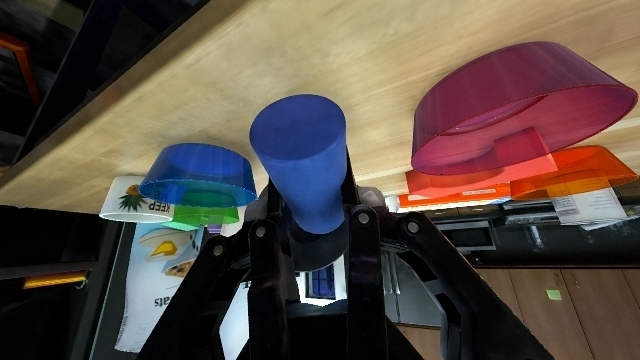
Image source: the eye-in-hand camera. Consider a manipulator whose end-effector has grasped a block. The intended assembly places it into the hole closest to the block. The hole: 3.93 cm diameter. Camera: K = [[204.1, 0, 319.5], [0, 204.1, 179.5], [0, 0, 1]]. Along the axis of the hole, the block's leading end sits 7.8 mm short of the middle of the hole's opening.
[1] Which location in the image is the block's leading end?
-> (320, 207)

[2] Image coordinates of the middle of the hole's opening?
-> (303, 215)

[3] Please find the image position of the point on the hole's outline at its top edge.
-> (304, 189)

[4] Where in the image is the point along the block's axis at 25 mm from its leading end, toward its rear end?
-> (315, 190)

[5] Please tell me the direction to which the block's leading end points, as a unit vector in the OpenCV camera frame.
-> [0.12, 0.54, 0.84]

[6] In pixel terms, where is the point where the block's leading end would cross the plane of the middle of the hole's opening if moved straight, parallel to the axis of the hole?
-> (320, 210)

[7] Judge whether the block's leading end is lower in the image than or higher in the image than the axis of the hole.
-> Higher

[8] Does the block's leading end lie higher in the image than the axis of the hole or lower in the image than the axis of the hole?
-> Higher

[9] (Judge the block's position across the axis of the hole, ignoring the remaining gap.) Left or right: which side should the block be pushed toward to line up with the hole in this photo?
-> left

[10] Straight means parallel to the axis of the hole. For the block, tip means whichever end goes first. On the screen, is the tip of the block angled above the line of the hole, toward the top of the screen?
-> No

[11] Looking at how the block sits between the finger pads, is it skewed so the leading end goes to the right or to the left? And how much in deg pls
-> 1° left
